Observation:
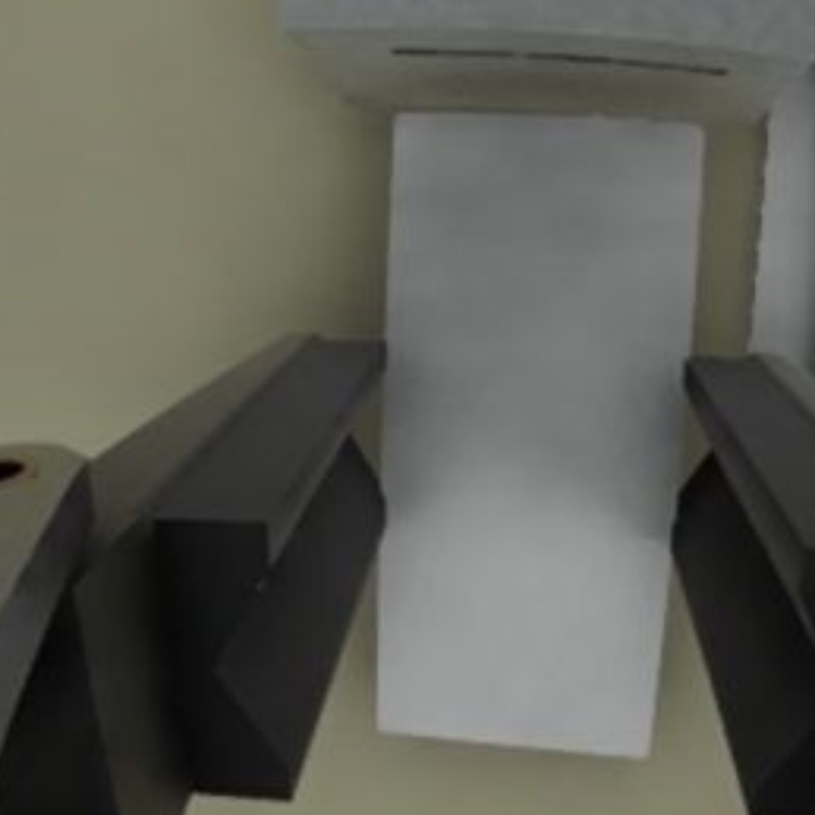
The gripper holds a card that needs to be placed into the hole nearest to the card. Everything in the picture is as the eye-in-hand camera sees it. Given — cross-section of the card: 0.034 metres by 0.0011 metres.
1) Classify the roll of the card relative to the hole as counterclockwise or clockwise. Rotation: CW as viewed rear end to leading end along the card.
Counterclockwise
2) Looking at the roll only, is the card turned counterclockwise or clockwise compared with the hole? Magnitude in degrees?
Counterclockwise, 4°
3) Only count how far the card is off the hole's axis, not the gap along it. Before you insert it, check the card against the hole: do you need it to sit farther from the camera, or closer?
Closer
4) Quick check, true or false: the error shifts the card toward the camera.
False
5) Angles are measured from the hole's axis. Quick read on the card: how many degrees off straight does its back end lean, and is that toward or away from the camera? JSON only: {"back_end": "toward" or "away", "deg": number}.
{"back_end": "away", "deg": 3}
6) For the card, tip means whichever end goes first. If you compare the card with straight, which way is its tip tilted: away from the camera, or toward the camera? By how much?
Toward the camera, 3 degrees
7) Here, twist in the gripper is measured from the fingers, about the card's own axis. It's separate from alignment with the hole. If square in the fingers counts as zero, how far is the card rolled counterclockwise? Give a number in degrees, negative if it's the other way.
6
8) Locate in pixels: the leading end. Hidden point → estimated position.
[548, 115]
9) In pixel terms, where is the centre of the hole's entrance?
[559, 57]
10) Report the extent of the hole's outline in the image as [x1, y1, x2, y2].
[388, 48, 729, 75]
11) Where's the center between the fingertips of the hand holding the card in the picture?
[530, 438]
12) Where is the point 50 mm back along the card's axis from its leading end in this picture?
[523, 553]
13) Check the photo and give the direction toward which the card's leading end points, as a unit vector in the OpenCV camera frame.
[0.05, -0.95, -0.31]
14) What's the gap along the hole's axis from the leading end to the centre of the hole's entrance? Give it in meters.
0.005 m
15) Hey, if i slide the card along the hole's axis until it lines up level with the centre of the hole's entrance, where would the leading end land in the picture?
[550, 75]
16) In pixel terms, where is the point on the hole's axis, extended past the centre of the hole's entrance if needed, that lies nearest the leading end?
[556, 99]
